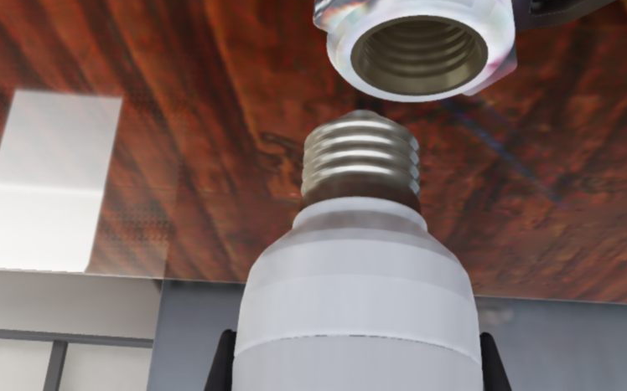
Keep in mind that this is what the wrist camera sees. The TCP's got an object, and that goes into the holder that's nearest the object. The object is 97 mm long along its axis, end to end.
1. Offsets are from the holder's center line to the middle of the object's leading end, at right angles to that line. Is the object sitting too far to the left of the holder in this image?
Yes
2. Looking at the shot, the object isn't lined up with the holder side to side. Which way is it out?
Left
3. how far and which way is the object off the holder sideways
13.1 mm left
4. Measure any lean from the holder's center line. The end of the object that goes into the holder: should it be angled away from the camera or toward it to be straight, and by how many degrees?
Toward the camera, 3°
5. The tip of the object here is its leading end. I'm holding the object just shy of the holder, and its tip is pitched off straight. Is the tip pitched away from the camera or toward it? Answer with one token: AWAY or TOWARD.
AWAY
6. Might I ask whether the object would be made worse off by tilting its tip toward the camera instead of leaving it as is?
No
